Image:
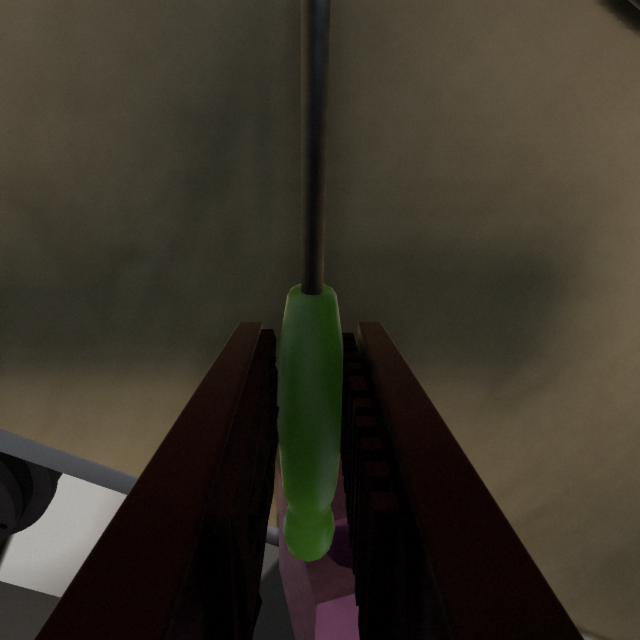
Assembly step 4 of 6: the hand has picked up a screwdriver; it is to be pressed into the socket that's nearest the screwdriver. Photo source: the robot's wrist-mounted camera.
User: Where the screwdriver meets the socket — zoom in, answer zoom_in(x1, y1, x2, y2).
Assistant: zoom_in(130, 340, 430, 640)
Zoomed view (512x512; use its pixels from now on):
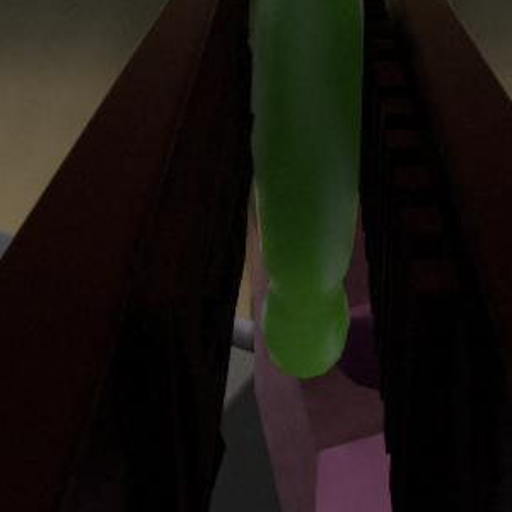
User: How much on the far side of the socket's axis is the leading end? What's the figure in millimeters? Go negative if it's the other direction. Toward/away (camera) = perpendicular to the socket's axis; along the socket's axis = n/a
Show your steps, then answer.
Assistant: Leading end at (305, 345), socket at (377, 344)
Gap along the axis ≈ 10.0 mm
Pushed straight in, it lands at (303, 396)
Its miss has a component of 59.5 px nearer to the camera
Scale that way ≈ 7.33 px/mm
Offset = 59.5 / 7.33 = 8.1 mm
Final answer: -8.1
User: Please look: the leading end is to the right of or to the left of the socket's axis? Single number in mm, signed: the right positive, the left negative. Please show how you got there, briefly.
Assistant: Leading end at (305, 345), socket at (377, 344)
Gap along the axis ≈ 10.0 mm
Pushed straight in, it lands at (303, 396)
Its miss has a component of 70.4 px to the left
Scale that way ≈ 7.79 px/mm
Offset = 70.4 / 7.79 = 9.0 mm
Final answer: -9.0
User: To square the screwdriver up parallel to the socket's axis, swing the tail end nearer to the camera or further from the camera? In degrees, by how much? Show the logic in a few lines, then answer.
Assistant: If it were straight, the screwdriver would be seen about 34° from end-on
It's seen about 35° from end-on
Its tail end leans 35 - 34 = 1° further from the camera, so its leading end points nearer to the camera
Final answer: nearer, 1 degree
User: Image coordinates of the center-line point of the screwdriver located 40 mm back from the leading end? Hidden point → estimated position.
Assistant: (309, 71)
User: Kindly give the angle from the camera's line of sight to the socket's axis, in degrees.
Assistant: 35 degrees
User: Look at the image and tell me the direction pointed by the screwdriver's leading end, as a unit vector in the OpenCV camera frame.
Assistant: [-0.02, 0.88, 0.48]
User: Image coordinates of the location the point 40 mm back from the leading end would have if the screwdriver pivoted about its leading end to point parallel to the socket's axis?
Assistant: (315, 73)
